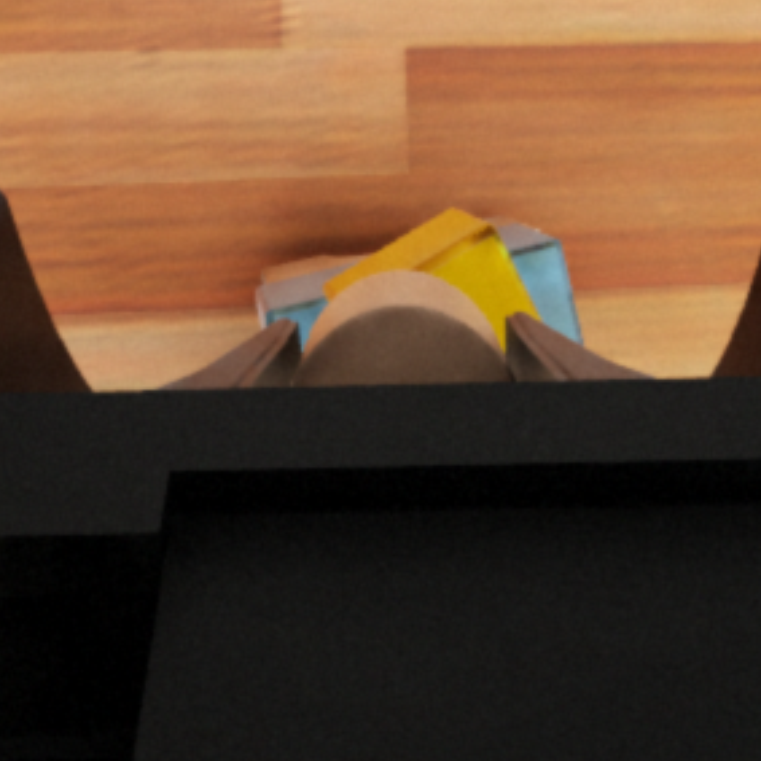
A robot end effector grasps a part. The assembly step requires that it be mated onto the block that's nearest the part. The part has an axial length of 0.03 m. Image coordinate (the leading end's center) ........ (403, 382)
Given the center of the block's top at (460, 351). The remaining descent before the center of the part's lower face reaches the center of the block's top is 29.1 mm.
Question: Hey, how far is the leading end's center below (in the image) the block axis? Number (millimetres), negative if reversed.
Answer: -2.5
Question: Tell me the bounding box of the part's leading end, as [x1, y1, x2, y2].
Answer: [299, 269, 507, 503]
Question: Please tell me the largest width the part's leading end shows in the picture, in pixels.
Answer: 235
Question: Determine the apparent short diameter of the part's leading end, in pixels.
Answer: 207
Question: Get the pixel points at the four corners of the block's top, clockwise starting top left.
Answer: (341, 314), (494, 221), (577, 387), (424, 491)
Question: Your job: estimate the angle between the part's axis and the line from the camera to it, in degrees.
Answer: 12
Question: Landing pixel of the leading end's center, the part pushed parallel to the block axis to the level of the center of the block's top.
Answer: (368, 338)
